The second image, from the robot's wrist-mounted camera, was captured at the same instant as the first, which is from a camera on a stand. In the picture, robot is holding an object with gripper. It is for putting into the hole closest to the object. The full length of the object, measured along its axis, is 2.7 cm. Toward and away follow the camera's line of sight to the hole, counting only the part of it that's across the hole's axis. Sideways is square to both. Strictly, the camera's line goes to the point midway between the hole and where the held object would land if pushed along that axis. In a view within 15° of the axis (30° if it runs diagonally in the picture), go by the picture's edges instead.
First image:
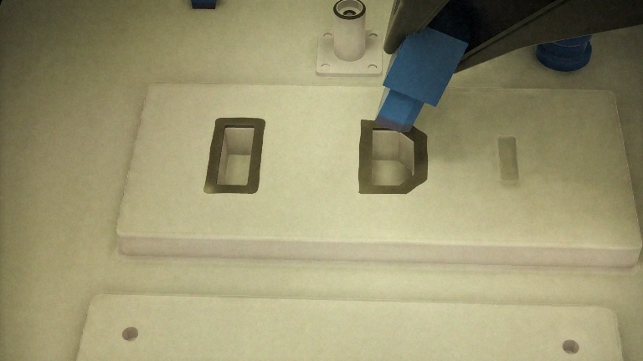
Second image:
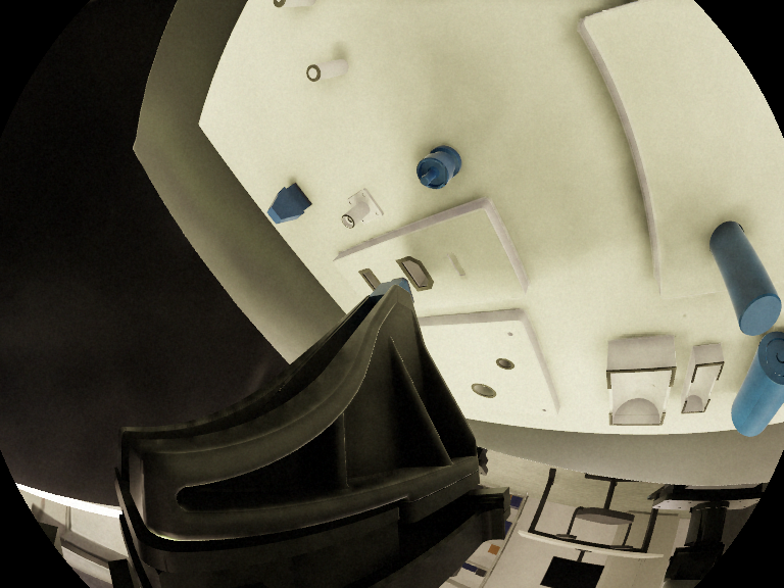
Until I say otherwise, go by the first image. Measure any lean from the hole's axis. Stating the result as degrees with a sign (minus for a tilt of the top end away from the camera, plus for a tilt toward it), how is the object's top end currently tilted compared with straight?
-14°

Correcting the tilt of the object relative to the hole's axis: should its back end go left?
Yes

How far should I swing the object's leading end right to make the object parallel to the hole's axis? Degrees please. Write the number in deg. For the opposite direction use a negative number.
+21

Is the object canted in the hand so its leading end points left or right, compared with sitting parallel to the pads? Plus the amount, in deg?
Left, 1°
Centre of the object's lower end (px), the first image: (395, 112)
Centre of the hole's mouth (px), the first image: (393, 156)
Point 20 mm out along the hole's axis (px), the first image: (395, 95)
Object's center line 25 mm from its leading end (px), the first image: (441, 19)
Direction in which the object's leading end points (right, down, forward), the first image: [-0.35, 0.76, 0.55]
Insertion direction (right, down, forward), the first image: [0.02, 0.66, 0.75]
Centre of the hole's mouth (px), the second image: (416, 274)
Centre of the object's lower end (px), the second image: (404, 292)
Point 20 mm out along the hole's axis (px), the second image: (399, 298)
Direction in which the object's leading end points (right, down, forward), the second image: [0.33, -0.40, 0.85]
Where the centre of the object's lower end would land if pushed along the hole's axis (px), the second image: (417, 274)
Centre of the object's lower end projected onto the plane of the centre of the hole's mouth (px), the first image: (394, 156)
